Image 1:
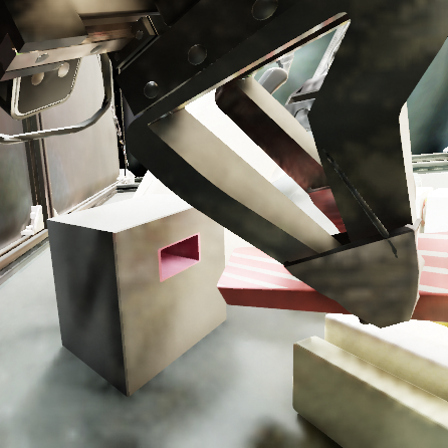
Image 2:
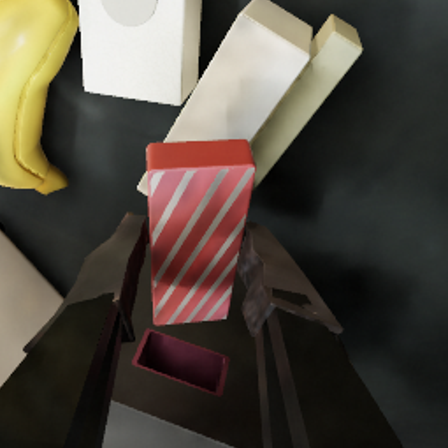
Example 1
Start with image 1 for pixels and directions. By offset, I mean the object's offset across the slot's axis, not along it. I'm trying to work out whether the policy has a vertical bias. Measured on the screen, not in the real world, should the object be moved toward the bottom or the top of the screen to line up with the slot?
Top
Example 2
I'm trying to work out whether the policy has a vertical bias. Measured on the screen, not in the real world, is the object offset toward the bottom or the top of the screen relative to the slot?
Bottom
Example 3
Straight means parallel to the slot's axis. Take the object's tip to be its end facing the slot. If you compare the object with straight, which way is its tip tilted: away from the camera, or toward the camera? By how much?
Away from the camera, 4 degrees
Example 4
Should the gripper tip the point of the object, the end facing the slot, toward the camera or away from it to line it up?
Toward the camera
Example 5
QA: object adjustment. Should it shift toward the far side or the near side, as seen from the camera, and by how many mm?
Near side, 3.0 mm
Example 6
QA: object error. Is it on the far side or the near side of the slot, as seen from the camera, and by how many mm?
Far side, 3.0 mm
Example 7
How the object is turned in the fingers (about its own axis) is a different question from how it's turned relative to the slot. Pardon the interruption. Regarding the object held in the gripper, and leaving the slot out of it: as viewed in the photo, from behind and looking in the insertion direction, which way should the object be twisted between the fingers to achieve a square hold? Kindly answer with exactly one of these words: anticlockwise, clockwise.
clockwise
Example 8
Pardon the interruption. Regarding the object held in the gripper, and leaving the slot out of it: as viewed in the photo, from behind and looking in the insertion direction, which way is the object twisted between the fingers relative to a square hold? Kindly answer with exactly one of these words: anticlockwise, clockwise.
anticlockwise
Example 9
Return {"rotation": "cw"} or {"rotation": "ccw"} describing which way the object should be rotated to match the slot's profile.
{"rotation": "cw"}
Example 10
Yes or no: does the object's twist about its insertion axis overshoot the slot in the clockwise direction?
No
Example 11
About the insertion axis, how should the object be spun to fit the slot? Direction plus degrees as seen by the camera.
CW 23°
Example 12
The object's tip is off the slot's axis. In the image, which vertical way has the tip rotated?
Down
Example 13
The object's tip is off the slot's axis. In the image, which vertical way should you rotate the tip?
Up
